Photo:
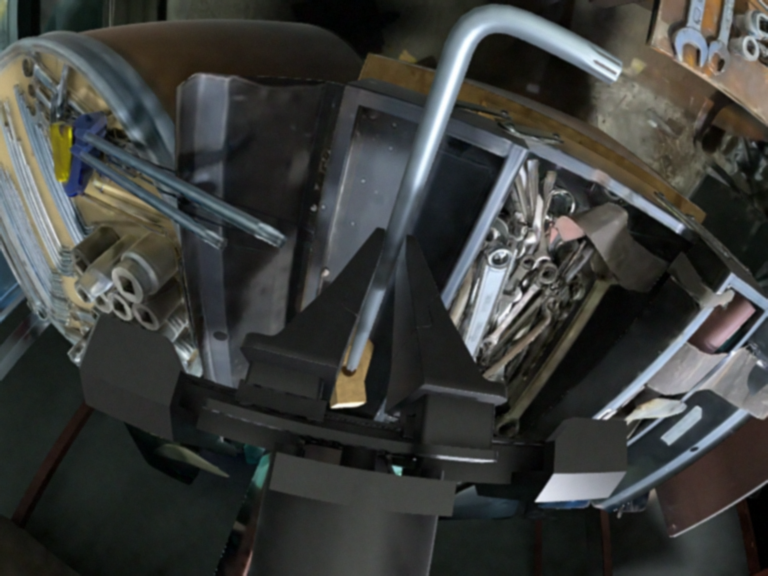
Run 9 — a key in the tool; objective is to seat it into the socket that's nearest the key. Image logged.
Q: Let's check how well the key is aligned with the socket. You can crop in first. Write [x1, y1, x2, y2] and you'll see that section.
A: [300, 320, 400, 420]
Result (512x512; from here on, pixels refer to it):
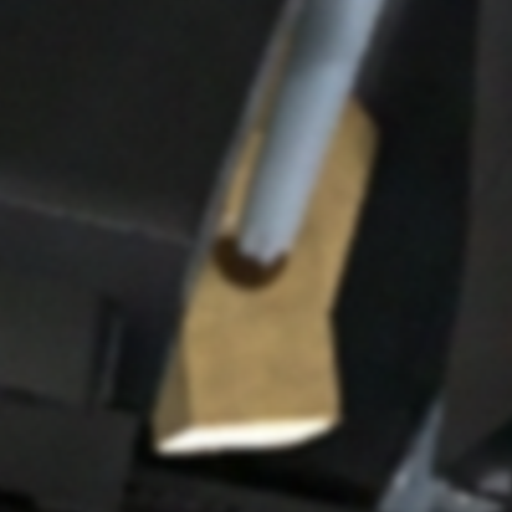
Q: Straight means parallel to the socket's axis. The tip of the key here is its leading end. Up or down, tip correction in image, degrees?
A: Up 11°
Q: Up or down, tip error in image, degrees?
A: Down 11°
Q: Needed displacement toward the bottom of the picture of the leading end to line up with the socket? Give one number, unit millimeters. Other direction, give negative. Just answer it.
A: 0.5
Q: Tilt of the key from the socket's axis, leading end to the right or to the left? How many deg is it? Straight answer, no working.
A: right, 6 deg
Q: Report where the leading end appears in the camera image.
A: (262,238)
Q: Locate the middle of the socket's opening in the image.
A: (249,251)
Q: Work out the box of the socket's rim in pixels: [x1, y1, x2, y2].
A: [210, 212, 288, 290]
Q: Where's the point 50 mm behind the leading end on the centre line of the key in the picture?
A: (317,76)
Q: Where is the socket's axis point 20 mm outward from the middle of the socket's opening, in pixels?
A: (281,222)
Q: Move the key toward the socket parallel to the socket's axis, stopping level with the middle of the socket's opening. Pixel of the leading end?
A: (251,247)
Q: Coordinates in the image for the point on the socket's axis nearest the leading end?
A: (260,241)
